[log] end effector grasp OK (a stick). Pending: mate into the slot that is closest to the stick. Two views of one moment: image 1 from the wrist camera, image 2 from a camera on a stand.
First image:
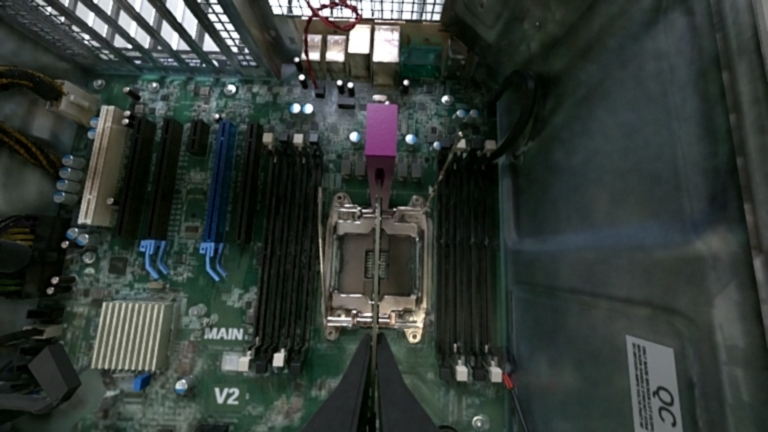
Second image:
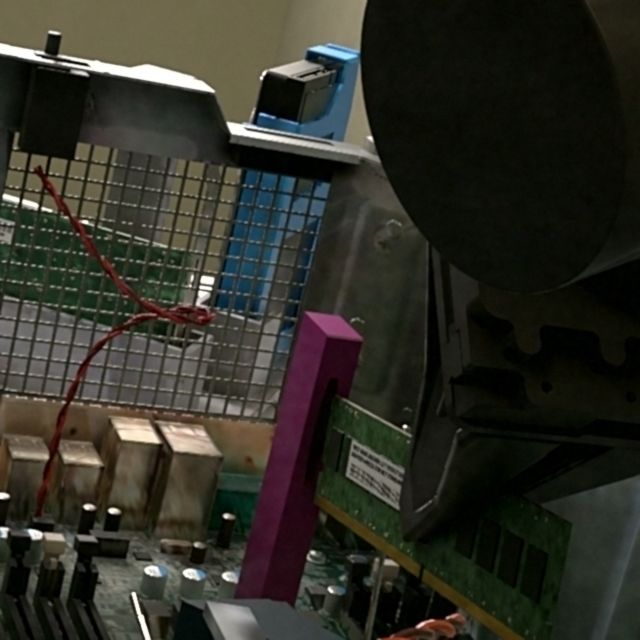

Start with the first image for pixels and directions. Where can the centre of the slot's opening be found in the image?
(379, 179)
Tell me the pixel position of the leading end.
(379, 193)
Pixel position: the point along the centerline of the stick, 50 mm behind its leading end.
(375, 307)
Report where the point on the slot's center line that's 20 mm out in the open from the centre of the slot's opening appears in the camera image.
(378, 222)
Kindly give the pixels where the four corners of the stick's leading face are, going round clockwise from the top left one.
(377, 178), (381, 179), (380, 205), (377, 205)
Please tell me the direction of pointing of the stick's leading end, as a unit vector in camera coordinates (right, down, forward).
[0.02, -0.95, 0.32]
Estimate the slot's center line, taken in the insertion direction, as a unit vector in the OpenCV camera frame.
[0.04, -0.99, 0.16]
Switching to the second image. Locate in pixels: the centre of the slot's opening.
(321, 431)
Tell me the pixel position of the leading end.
(325, 449)
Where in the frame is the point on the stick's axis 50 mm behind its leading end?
(397, 494)
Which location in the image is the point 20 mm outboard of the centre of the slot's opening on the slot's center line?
(344, 459)
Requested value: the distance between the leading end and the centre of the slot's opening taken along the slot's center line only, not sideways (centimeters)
0.6 cm
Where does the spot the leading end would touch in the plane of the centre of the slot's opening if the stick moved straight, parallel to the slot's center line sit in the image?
(318, 440)
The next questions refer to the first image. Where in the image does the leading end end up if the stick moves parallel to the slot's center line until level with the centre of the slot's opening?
(379, 181)
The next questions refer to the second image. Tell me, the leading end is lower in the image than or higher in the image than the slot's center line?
Lower
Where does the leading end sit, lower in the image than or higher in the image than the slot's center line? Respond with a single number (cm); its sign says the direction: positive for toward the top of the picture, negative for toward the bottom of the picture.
-0.3
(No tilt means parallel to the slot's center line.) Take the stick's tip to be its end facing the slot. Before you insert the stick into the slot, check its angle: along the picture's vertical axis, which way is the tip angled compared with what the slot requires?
Down
